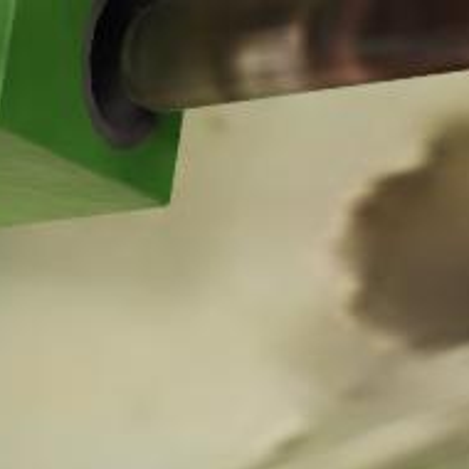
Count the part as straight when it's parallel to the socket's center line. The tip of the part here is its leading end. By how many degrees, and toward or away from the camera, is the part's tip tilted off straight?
6 degrees, away from the camera.
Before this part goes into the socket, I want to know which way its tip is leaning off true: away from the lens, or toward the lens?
Away from the lens
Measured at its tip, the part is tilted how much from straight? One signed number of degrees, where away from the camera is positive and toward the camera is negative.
+6°
